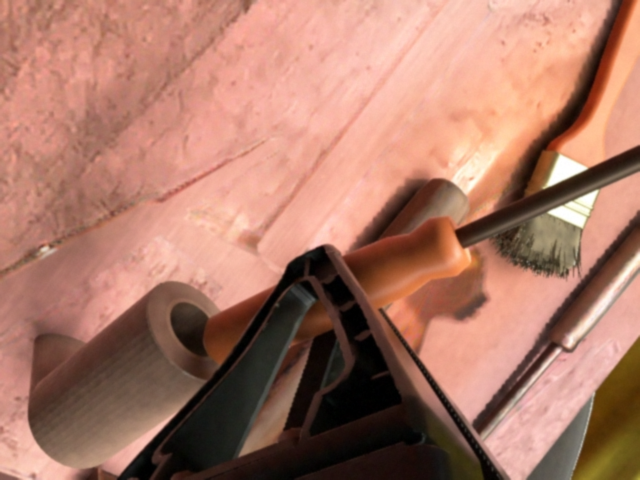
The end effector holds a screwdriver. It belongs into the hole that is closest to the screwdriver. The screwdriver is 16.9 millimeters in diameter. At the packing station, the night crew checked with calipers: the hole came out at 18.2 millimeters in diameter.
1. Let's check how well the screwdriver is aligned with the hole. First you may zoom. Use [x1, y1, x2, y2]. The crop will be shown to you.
[80, 100, 370, 390]
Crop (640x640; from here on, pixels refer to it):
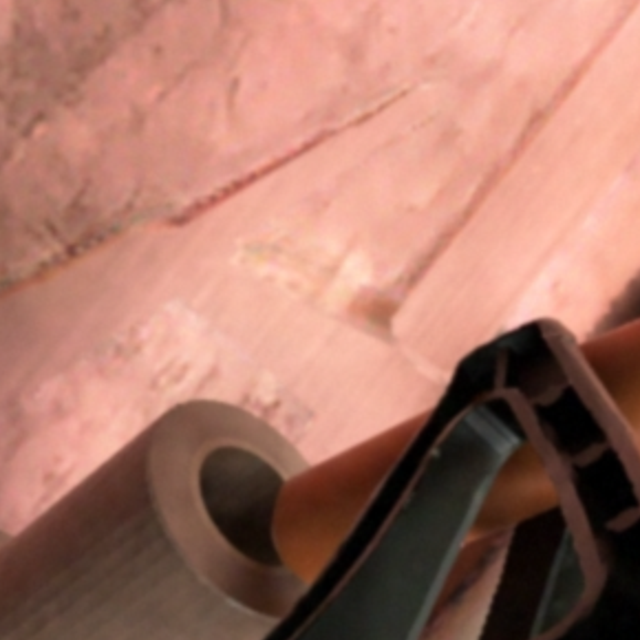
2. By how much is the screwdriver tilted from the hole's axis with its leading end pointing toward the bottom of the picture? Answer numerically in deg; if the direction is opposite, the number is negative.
-10
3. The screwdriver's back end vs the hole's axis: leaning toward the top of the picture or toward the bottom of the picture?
down
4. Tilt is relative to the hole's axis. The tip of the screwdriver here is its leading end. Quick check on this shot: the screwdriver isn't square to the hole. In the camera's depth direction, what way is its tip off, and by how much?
Away from the camera, 4°
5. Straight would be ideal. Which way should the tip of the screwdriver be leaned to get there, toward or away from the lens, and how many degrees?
Toward the lens, 4°
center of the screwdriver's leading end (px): (295, 541)
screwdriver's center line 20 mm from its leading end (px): (415, 489)
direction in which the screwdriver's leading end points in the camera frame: [-0.82, 0.40, 0.40]
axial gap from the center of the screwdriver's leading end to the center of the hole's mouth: 2.5 mm
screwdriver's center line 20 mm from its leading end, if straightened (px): (405, 461)
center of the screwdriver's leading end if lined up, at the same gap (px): (266, 495)
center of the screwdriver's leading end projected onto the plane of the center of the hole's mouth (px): (282, 551)
